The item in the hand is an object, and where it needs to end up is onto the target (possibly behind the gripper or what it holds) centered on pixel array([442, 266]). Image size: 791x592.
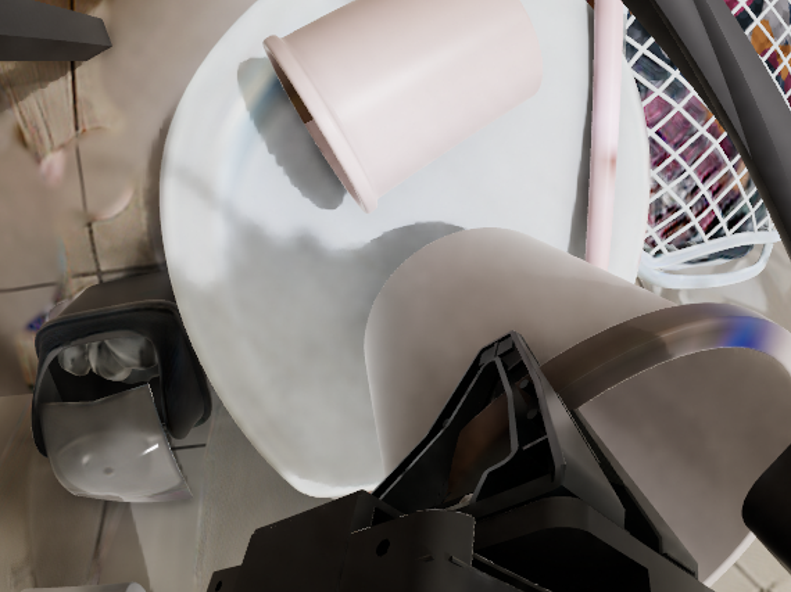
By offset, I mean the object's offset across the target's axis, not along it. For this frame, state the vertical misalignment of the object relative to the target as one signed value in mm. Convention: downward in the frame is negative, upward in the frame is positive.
-20 mm
